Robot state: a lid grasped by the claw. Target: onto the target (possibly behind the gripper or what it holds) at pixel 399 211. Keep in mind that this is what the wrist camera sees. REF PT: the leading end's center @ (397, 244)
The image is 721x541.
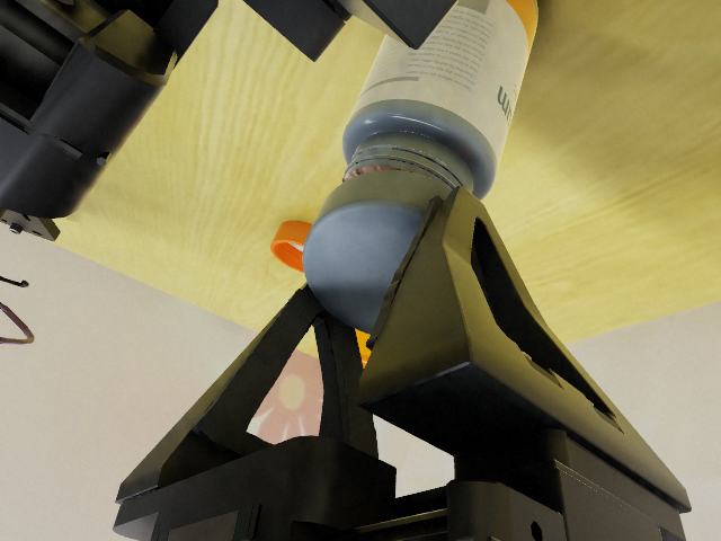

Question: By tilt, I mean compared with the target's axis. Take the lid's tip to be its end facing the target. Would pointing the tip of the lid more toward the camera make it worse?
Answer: No
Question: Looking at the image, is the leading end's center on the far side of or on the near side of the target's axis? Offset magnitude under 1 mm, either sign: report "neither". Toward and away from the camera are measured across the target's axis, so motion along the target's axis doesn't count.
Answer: neither
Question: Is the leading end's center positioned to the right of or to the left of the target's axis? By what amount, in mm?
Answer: Right, 2.8 mm
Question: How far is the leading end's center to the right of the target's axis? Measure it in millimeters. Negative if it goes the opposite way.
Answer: 2.8
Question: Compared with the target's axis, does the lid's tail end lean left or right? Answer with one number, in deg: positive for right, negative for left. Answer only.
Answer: 1
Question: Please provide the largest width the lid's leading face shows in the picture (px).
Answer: 170 px
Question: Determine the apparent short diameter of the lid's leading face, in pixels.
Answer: 134 px
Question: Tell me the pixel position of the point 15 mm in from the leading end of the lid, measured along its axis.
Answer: (388, 276)
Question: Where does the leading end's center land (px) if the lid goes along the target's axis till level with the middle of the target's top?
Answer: (408, 213)
